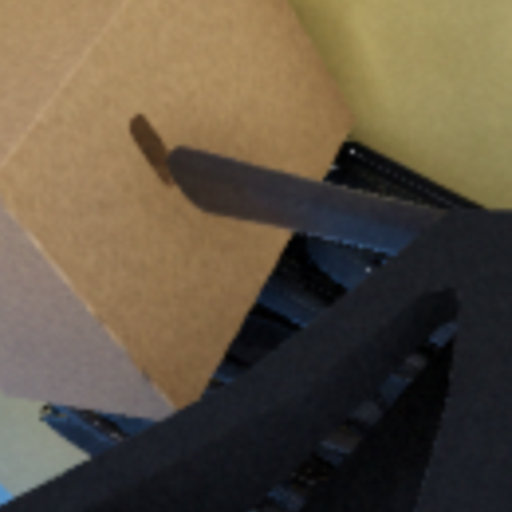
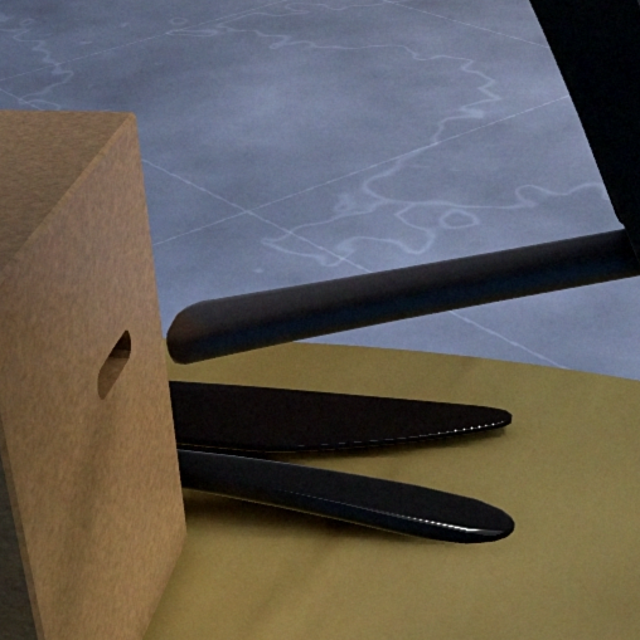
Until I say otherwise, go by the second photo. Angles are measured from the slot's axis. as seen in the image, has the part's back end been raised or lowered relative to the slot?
it's been raised.

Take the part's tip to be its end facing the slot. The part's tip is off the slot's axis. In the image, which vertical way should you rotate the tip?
Up

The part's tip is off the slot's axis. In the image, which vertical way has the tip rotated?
Down

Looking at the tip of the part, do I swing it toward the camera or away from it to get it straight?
Toward

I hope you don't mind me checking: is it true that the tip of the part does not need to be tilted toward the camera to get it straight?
No

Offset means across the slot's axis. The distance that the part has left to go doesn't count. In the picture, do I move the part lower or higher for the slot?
Move it lower in the picture.

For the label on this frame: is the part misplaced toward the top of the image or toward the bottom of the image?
Top

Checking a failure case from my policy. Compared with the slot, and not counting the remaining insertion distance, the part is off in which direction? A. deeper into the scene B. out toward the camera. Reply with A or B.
B
